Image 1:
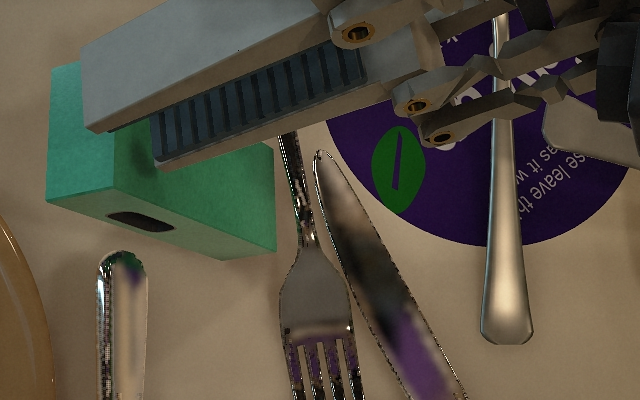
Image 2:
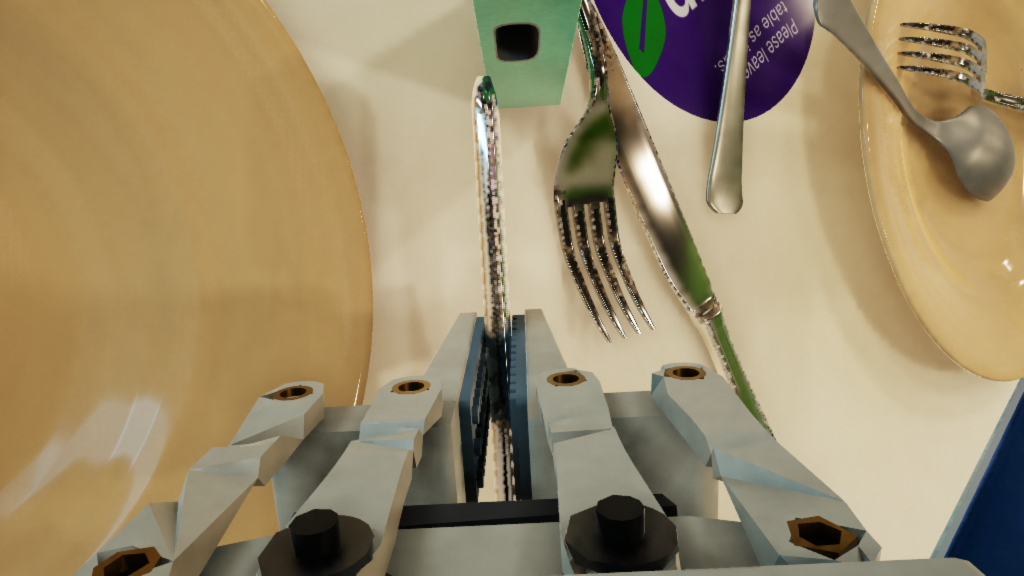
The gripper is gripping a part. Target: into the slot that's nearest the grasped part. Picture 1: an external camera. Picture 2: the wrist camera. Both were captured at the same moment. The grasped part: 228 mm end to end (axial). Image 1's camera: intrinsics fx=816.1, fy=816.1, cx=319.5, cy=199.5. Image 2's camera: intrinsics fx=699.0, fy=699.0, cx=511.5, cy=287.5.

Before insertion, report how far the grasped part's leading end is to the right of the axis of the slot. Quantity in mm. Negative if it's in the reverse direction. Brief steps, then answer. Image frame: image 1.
Leading end at [123, 252], slot at [143, 222]
Gap along the axis ≈ 7.0 mm
Pushed straight in, it lands at [124, 228]
Its miss has a component of 18.6 px to the left
Scale that way ≈ 3.67 px/mm
Offset = 18.6 / 3.67 = 5.1 mm
Answer: -5.1
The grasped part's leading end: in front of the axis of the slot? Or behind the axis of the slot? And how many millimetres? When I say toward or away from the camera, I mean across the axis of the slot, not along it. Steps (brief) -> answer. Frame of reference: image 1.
Image 1: leading end at [123, 252], slot at [143, 222]
Image 2: leading end at [484, 80], slot at [517, 43]
Let g be the gap along the axis, d the offset away from image 1's camera, and s the offset to the right in image 1
s ≈ -5.1 mm
In image 1 it looks 8.4 mm out along the axis: 0.96 g + 0.26 d = 8.4
In image 2 it looks -7.9 mm across the axis (right is positive): -0.62 d + 0.79 s = -7.9
Solving: g = 7.1 mm, d = 6.2 mm
Answer: 6.2 mm behind
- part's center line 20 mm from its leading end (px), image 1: [121, 323]
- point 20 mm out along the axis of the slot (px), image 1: [142, 293]
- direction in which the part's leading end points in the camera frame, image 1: [-0.04, -0.96, 0.27]
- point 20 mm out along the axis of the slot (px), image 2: [523, 133]
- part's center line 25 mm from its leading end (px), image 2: [490, 191]
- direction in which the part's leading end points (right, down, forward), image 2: [-0.05, -1.00, -0.01]
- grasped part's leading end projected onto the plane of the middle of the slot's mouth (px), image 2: [482, 49]
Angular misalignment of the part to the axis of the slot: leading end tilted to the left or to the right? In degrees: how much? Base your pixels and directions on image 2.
1 degree right
